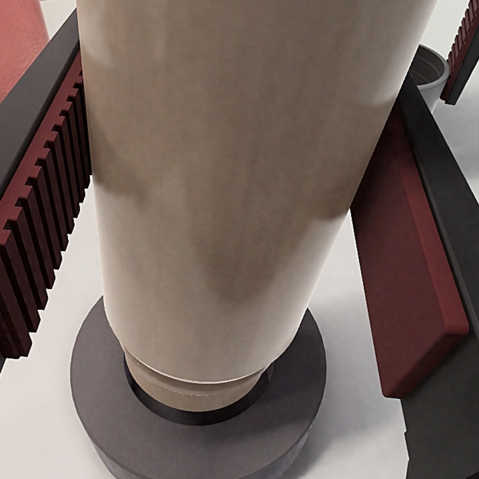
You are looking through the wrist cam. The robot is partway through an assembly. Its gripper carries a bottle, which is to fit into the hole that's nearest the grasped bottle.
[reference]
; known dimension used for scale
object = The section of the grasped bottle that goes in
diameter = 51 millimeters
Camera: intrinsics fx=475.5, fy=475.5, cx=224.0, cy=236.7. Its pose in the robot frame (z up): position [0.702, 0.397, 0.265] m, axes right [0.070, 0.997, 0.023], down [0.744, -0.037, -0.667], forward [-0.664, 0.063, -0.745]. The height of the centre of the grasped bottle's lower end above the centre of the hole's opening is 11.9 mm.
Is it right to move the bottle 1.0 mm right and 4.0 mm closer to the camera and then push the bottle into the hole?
Not yet. That move goes the wrong way. Swing the bottle's back end 6° left, pivoting on its bottom. Shift the bottle 1.0 mm right and 4.0 mm farther from the camera. Then slide it straight in.
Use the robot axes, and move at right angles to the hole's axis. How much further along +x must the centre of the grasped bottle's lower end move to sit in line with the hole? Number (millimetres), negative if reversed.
-4.0
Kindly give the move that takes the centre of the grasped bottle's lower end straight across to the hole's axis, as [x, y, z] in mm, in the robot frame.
[-4.0, 1.0, 0.0]
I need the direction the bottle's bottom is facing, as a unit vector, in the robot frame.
[0.03, -0.11, -0.99]
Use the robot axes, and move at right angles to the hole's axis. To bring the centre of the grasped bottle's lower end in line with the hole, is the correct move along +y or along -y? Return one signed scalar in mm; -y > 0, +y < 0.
-1.0
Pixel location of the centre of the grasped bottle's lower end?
[196, 343]
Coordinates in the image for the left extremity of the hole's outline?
[123, 354]
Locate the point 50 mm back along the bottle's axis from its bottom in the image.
[212, 240]
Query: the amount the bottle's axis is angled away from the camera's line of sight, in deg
32°
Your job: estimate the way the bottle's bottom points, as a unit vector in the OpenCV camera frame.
[-0.13, 0.69, 0.71]
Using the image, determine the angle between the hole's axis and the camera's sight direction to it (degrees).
29°
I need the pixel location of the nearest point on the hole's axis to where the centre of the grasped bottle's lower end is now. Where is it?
[199, 332]
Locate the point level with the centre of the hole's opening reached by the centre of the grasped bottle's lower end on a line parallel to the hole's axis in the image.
[197, 360]
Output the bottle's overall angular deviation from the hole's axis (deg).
6°
